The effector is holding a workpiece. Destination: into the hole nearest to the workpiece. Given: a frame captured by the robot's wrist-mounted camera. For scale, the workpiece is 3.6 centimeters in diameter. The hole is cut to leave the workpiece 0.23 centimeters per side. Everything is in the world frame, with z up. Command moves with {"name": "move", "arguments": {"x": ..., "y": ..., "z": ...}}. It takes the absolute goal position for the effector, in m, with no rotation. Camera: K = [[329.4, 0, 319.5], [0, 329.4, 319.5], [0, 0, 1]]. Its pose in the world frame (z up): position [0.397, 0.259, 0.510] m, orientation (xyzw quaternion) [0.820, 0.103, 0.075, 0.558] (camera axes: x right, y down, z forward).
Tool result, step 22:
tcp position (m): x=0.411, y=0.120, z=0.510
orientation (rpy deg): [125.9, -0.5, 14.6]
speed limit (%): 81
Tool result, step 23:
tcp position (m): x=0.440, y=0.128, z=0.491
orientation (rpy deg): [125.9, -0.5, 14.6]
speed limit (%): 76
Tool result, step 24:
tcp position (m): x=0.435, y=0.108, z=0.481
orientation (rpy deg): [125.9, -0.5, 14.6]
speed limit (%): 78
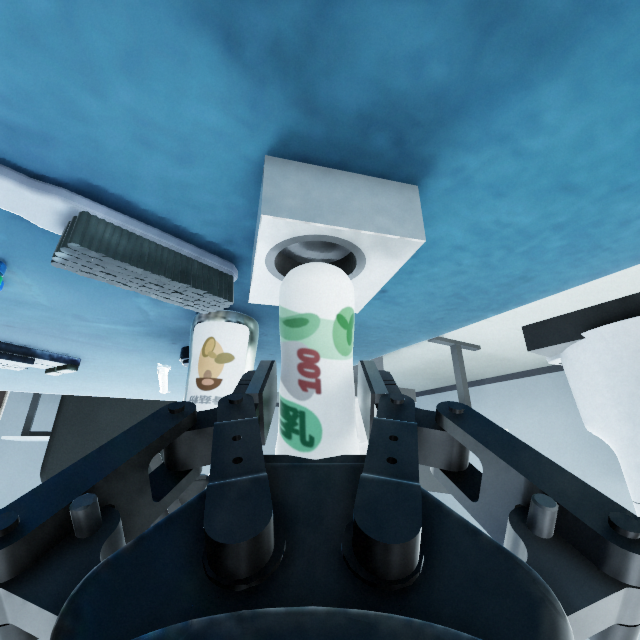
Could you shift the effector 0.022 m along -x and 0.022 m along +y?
{"name": "move", "arguments": {"x": 0.413, "y": 0.130, "z": 0.481}}
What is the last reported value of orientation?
[125.9, -0.5, 14.6]
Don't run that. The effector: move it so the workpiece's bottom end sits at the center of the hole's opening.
{"name": "move", "arguments": {"x": 0.434, "y": 0.108, "z": 0.479}}
